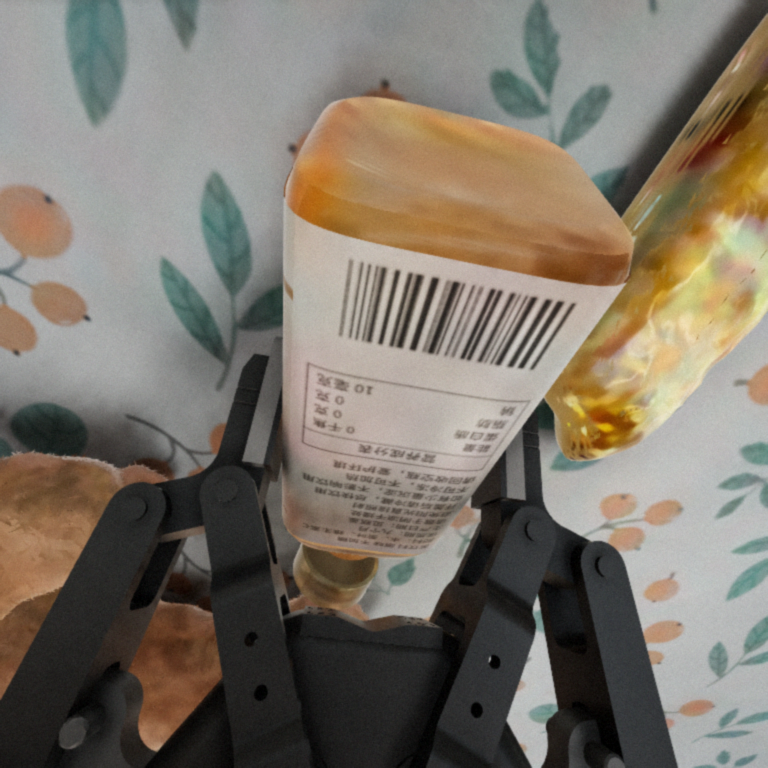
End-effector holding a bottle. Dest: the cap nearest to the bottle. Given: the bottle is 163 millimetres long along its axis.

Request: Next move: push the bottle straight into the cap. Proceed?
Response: No. Tilt the bottle's rear end 4 deg right and 23 deg away from the camera, pivoting on its leading end. Move the bottle 1.7 mm right and 1.9 mm away from the camera. Then push it straight in.
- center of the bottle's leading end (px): [352, 522]
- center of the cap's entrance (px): [341, 551]
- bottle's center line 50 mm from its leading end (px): [368, 467]
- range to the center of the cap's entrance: 22.0 cm
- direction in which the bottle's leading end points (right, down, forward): [-0.18, 0.67, 0.72]
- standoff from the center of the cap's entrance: 21.7 mm
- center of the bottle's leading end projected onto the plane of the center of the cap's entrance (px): [337, 552]
